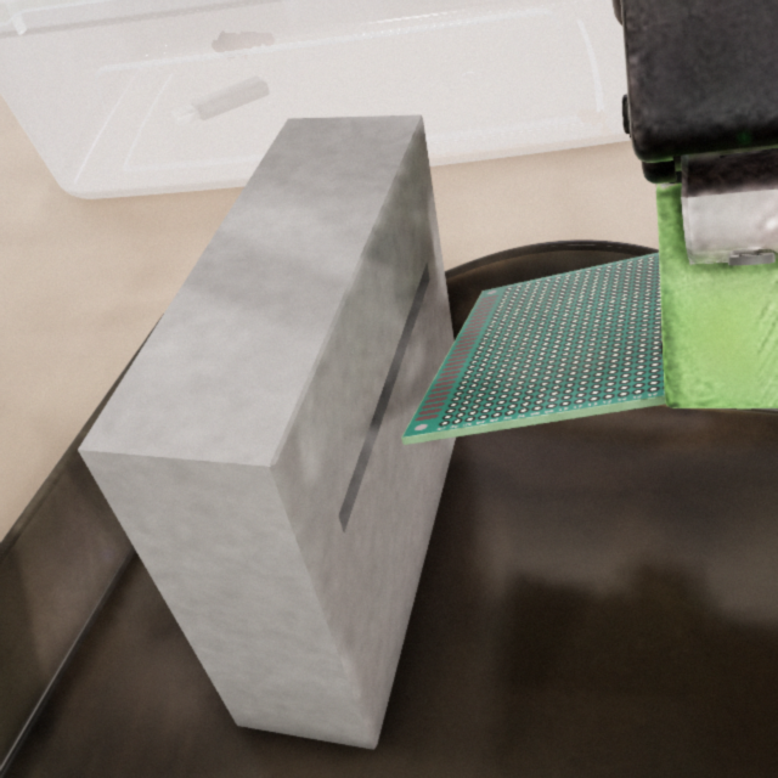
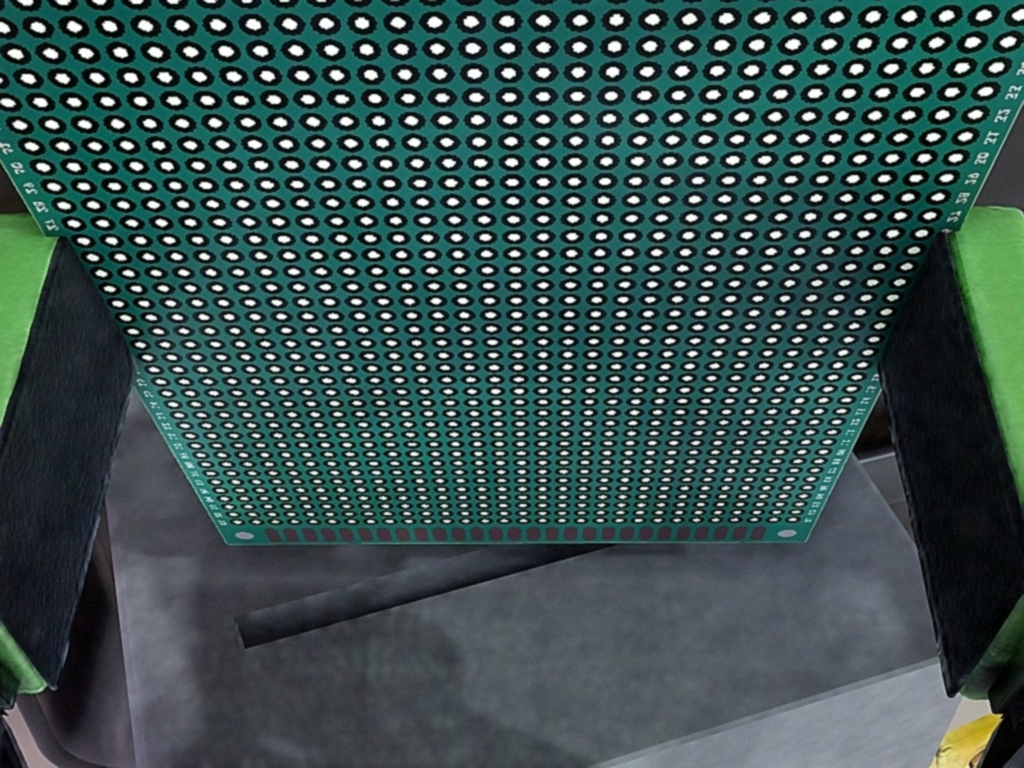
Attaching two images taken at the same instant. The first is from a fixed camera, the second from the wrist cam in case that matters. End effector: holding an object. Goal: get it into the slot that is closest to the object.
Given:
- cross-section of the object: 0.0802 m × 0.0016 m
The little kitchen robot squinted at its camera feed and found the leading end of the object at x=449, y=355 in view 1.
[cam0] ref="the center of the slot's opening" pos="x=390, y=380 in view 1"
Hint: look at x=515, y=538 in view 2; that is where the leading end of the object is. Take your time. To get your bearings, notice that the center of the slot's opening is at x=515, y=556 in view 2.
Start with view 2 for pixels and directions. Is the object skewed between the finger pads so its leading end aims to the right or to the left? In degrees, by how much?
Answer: 0 degrees
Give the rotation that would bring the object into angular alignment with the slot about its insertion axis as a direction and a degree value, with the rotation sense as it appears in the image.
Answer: anticlockwise 18 deg
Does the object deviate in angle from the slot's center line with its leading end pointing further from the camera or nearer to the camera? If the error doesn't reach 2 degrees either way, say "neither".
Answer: further
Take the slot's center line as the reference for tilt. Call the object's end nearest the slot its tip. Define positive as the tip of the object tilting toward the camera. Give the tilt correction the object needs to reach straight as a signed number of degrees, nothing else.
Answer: 14
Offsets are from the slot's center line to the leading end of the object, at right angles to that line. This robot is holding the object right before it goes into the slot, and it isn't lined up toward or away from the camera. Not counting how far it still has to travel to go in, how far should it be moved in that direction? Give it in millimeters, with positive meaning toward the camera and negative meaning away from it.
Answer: -7.3 mm
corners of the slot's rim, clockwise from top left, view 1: x=427, y=261, x=429, y=279, x=343, y=533, x=338, y=515
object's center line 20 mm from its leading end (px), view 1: x=535, y=338
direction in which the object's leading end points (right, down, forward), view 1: [-0.91, 0.17, 0.38]
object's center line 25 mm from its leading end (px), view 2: x=511, y=459
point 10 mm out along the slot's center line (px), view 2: x=514, y=515
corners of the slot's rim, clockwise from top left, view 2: x=233, y=616, x=762, y=472, x=778, y=499, x=240, y=650
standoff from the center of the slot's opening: 14.3 mm
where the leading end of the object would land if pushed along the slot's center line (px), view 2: x=517, y=596
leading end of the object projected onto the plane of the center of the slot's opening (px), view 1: x=388, y=352
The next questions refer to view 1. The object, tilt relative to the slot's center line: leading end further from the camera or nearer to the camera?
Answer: further
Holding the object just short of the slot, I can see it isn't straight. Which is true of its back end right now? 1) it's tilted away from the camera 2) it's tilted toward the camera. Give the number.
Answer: 2
